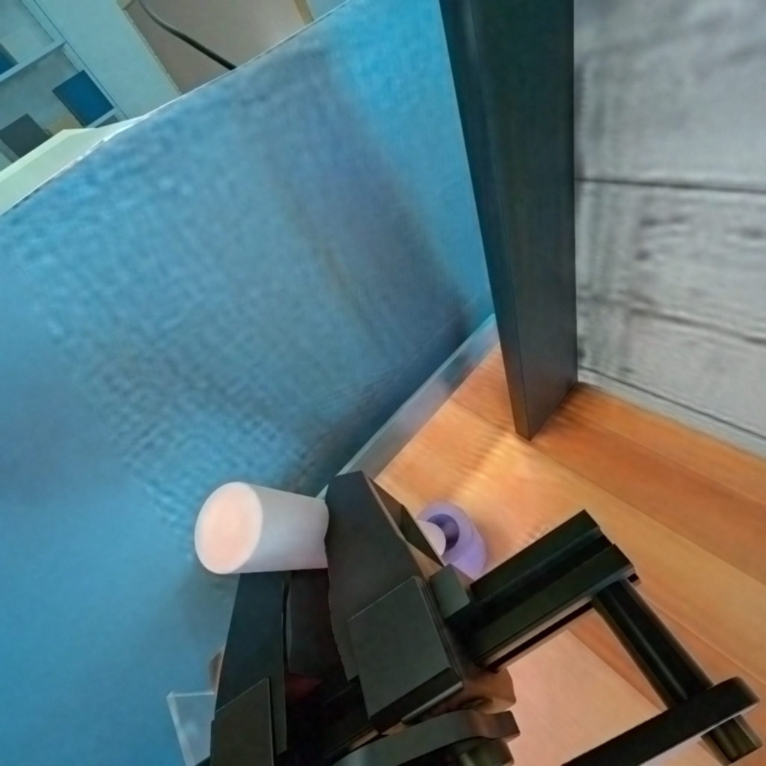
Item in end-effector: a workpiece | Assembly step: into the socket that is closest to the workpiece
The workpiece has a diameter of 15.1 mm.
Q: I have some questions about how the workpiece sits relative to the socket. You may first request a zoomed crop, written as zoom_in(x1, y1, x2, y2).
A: zoom_in(380, 500, 490, 610)
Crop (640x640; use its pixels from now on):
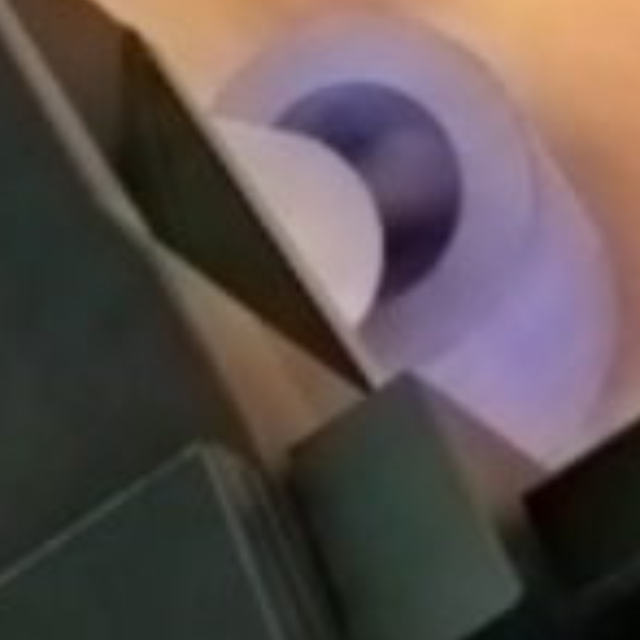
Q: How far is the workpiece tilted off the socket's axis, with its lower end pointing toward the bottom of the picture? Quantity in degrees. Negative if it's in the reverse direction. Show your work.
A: Lower end at (282, 244)
10 mm back along its center line: (238, 240)
If it were straight, that would be at (240, 202)
The difference has a component of 36.4 px toward the bottom of the picture
At about 14.9 px/mm, that's 36.4 / 14.9 = 2.4 mm
Its tail end leans asin(2.4 / 10) = 14° that way, so its lower end points toward the top of the picture
Answer: -14
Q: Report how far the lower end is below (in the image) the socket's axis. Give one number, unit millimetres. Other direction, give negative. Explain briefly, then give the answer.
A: Lower end at (282, 244), socket at (353, 190)
Gap along the axis ≈ 4.3 mm
Pushed straight in, it lands at (299, 261)
Its miss has a component of 63.4 px toward the bottom of the picture
Scale that way ≈ 13.92 px/mm
Offset = 63.4 / 13.92 = 4.6 mm
Answer: 4.6
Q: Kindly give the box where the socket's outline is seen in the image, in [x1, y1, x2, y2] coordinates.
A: [247, 81, 462, 306]
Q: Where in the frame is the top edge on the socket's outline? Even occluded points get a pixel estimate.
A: (343, 82)
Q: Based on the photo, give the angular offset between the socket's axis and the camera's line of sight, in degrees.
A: 22°
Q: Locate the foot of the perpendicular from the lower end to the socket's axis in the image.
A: (337, 172)
